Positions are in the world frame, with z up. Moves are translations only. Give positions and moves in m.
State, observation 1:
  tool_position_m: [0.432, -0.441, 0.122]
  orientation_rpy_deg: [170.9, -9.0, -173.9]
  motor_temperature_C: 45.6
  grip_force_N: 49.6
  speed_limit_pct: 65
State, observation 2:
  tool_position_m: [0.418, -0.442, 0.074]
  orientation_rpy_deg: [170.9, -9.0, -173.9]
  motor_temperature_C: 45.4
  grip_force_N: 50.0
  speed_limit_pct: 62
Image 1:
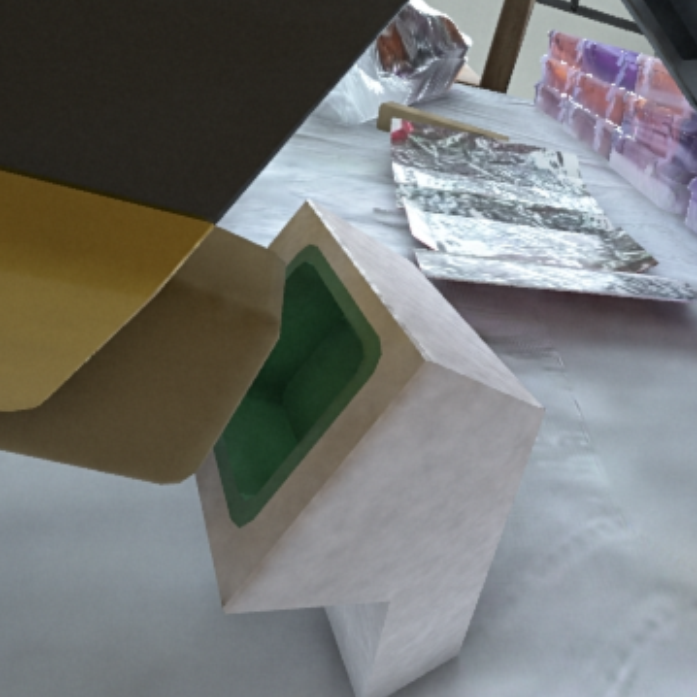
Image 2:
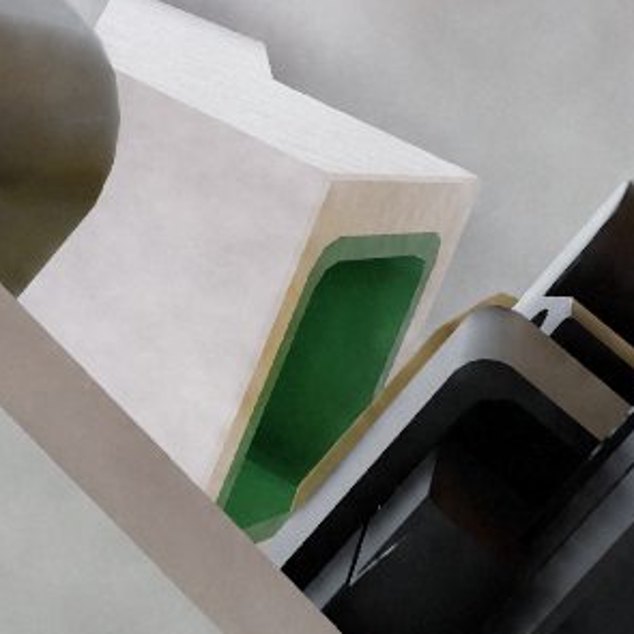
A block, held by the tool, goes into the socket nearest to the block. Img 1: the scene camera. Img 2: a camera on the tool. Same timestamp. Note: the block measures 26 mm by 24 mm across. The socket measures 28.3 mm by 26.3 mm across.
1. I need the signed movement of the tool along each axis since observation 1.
[-0.014, -0.001, -0.048]
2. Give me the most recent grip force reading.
50.0 N
